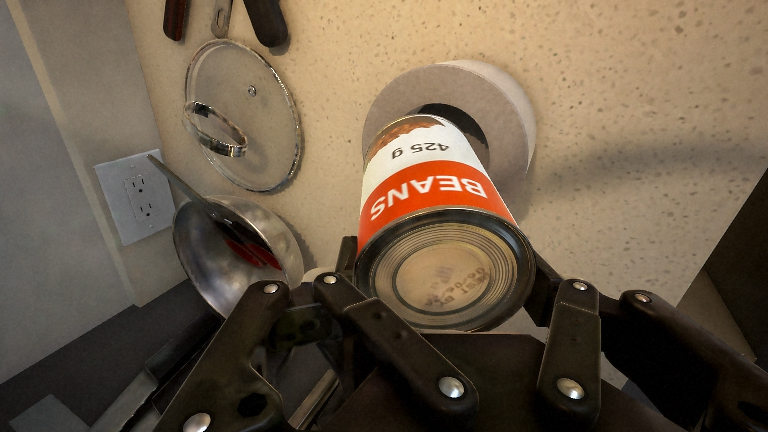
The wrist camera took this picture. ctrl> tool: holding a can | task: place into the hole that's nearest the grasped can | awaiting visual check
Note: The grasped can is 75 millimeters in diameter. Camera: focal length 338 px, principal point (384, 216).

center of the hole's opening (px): (436, 157)
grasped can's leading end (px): (418, 168)
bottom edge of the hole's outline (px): (432, 204)
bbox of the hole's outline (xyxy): [389, 103, 489, 205]
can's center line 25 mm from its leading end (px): (421, 185)
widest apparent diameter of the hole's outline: 105 px
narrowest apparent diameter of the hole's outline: 98 px
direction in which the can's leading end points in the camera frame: [-0.01, -0.55, 0.84]
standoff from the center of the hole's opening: 0.022 m
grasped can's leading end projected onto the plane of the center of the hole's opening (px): (428, 159)
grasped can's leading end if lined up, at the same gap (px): (425, 166)
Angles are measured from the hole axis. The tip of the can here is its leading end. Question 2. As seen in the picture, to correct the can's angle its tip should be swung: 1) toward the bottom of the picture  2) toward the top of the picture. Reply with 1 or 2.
1
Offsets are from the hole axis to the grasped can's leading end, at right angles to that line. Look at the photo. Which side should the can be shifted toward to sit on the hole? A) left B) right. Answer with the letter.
B
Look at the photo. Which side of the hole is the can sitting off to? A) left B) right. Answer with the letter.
A
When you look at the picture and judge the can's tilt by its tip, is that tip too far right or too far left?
The tip is too far left.
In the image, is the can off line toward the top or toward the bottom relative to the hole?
Toward the bottom
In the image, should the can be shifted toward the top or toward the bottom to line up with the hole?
Toward the top
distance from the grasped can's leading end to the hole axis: 0.006 m
